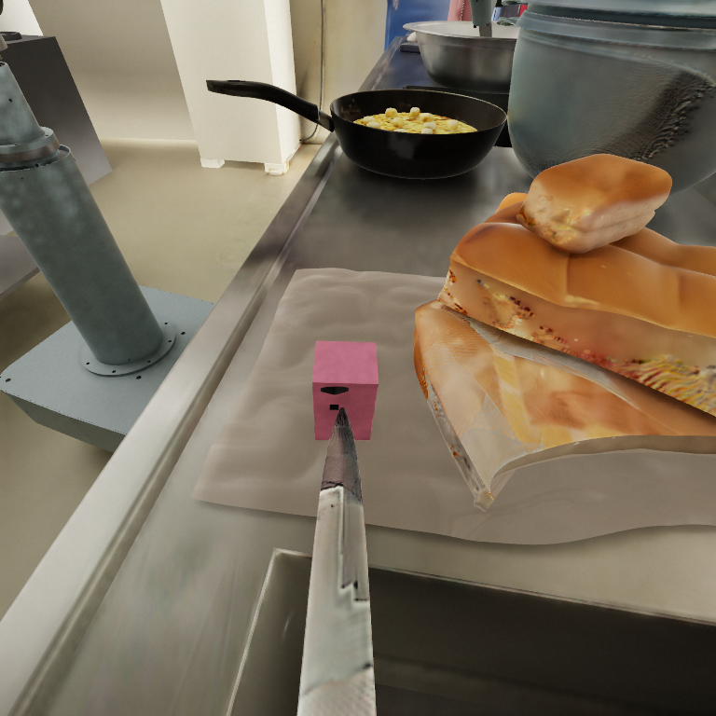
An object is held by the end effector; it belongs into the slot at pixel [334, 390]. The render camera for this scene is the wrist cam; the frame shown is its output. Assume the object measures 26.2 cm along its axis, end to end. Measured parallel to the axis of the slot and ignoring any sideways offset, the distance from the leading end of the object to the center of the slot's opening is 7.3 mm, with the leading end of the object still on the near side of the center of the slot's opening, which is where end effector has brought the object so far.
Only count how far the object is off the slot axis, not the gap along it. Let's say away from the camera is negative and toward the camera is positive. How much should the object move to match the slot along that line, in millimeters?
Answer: +6.6 mm

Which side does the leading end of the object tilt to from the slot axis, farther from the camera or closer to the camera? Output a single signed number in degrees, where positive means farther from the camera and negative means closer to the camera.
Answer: +21

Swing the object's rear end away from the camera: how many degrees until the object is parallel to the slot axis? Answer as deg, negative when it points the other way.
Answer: +21

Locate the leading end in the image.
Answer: (342, 408)

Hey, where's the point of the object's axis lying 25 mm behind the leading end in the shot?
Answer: (342, 436)

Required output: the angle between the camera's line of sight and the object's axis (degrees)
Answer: 33

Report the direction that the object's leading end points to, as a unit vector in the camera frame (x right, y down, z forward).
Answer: [-0.03, -0.43, 0.90]

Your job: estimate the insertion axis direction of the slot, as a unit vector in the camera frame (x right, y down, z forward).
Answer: [-0.01, -0.72, 0.70]

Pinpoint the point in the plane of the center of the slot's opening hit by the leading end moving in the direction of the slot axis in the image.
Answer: (342, 398)
